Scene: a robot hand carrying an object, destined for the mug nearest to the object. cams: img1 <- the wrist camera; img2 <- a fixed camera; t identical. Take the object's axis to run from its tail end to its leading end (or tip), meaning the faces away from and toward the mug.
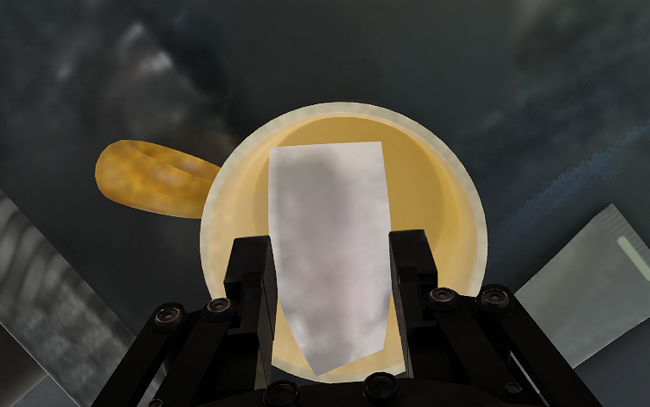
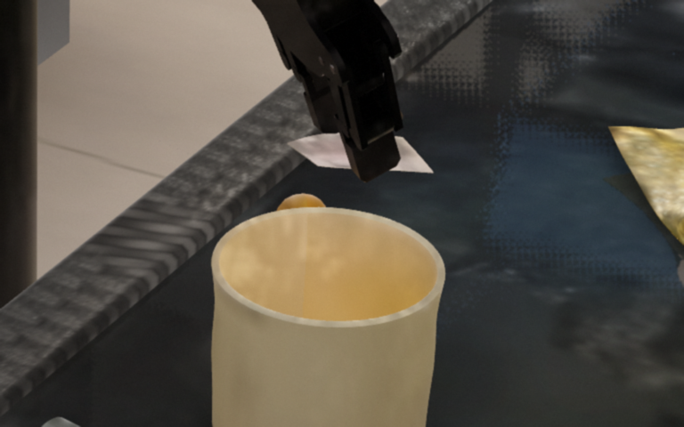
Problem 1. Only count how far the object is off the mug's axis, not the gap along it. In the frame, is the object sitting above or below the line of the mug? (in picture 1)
Above
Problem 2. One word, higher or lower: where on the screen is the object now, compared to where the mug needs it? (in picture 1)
higher
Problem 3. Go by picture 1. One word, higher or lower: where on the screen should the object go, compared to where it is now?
lower
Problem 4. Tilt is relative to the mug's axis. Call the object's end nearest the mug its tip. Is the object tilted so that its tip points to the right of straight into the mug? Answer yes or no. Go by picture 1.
no
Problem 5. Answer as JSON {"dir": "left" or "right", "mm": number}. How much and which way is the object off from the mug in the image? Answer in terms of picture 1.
{"dir": "left", "mm": 0.8}
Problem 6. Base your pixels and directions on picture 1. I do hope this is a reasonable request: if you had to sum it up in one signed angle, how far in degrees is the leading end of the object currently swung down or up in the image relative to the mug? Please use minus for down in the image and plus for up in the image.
-15°
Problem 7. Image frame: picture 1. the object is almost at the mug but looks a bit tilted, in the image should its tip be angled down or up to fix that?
its tip should be angled up.
